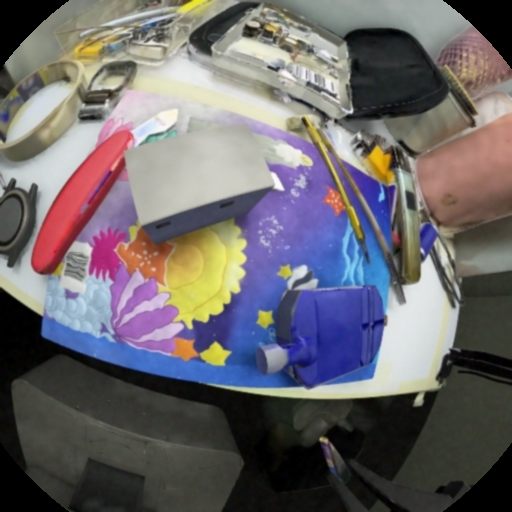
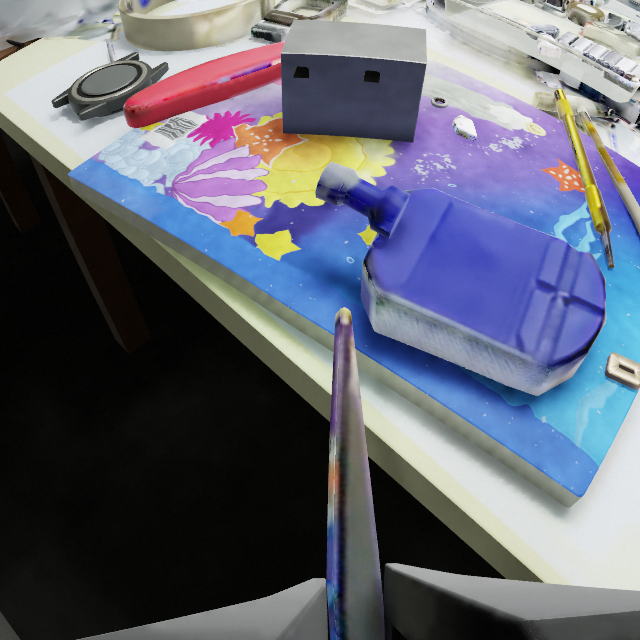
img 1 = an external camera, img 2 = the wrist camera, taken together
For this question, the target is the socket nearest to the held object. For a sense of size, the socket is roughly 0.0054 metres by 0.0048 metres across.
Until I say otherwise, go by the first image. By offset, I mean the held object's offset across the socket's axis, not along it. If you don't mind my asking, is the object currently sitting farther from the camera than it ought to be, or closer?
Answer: closer
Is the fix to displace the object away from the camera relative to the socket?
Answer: Yes
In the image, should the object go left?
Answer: Yes
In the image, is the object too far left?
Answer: No
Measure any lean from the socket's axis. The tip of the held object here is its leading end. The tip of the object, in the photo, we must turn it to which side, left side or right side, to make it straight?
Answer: right
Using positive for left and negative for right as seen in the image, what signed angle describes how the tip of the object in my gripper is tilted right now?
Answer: 3°
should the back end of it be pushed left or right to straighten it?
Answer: left
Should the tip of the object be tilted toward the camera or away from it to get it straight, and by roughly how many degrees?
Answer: Away from the camera, 15°
